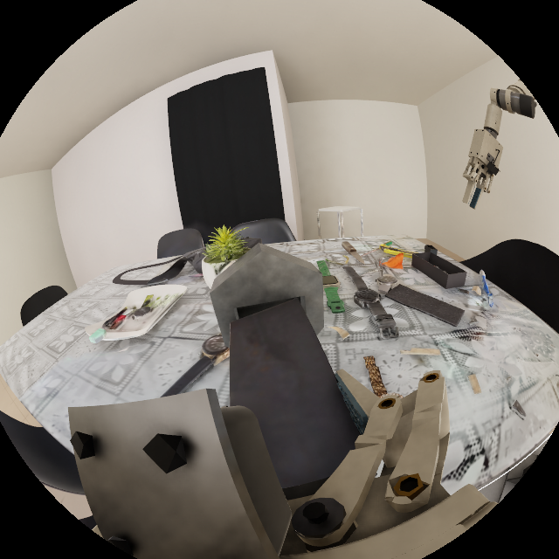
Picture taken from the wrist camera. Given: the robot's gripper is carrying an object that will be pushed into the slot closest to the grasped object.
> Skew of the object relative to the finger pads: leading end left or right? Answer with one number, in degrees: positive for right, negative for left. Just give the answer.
0

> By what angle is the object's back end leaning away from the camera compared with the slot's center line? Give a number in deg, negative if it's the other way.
5

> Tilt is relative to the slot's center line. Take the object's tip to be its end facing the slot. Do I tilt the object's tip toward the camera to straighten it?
No.

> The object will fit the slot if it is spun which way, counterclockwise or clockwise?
clockwise

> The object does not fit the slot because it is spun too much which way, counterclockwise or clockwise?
counterclockwise

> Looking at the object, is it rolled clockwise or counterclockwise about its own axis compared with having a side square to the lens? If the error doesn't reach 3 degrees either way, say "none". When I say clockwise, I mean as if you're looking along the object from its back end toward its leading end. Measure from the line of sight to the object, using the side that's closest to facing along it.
counterclockwise
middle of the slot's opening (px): (271, 312)
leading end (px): (267, 318)
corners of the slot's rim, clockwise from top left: (233, 308), (305, 295), (306, 316), (238, 328)
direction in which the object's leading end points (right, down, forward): [-0.16, -0.45, 0.88]
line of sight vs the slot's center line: 31 degrees
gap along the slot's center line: 6.1 mm
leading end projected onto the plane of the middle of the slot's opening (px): (266, 315)
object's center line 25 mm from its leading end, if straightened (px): (270, 334)
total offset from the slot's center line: 5.1 mm
